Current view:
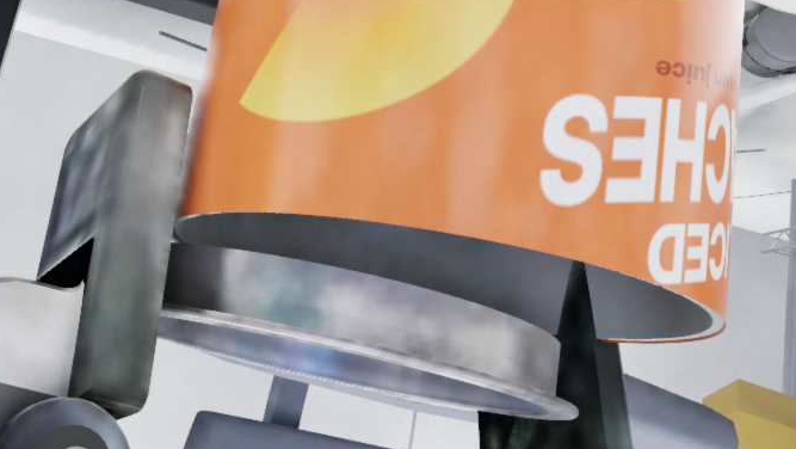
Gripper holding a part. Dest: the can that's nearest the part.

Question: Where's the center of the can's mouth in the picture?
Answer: (426, 282)

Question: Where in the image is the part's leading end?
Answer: (326, 304)

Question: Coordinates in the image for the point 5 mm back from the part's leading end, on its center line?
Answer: (319, 341)

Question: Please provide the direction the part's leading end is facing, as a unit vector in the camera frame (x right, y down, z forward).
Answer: [0.21, -0.93, 0.29]

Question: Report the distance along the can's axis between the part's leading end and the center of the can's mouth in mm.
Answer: 3.2 mm

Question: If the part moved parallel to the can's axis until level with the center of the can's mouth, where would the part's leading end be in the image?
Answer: (330, 280)

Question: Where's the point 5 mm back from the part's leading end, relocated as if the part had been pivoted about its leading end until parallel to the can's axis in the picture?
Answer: (320, 341)

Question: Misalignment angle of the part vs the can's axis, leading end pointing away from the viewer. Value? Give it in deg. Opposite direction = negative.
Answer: 1

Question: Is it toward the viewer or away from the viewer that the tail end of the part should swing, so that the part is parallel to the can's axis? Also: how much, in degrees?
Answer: Away, 1°

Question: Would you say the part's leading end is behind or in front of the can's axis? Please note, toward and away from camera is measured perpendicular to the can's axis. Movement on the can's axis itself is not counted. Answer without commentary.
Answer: Behind

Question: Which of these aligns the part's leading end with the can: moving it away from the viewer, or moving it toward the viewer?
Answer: Toward
